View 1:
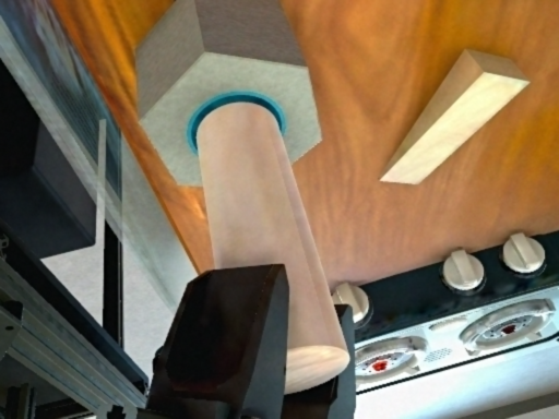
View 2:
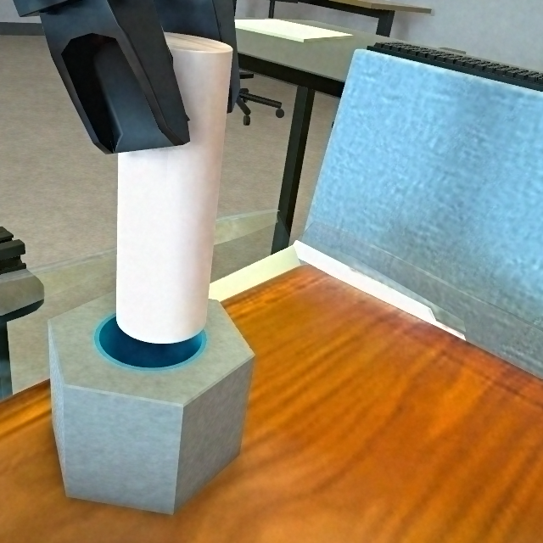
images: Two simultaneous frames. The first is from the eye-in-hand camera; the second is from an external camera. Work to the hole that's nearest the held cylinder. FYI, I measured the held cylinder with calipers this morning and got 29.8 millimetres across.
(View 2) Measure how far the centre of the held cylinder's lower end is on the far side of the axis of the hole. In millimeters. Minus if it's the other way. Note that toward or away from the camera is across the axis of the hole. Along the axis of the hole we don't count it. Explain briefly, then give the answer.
View 2: leading end at (161, 318), hole at (151, 336)
View 1: leading end at (237, 134), hole at (237, 132)
Let g be the gap along the axis, d the offset away from view 2's camera, and s the offset to the right in view 2
s ≈ 3.0 mm
In view 2 it looks 6.1 mm out along the axis: 0.82 g + 0.58 d - 0.01 s = 6.1
In view 1 it looks 0.9 mm out along the axis: 0.67 g - 0.48 d - 0.56 s = 0.9
Solving: g = 5.7 mm, d = 2.5 mm
Final answer: 2.5
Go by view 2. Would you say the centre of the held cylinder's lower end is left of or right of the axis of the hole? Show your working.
Leading end at (161, 318), hole at (151, 336)
Gap along the axis ≈ 5.8 mm
Pushed straight in, it lands at (160, 332)
Its miss has a component of 9.0 px right
Scale that way ≈ 3.0 px/mm
Offset = 9.0 / 3.0 = 3.0 mm
Final answer: Right
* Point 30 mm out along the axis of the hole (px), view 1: (251, 191)
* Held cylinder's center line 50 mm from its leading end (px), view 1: (263, 247)
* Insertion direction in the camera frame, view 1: [-0.21, -0.76, 0.61]
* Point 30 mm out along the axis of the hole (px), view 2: (156, 257)
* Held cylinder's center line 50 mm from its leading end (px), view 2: (169, 177)
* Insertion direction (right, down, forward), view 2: [-0.14, 0.87, 0.47]
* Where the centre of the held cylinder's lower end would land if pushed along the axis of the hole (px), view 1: (235, 124)
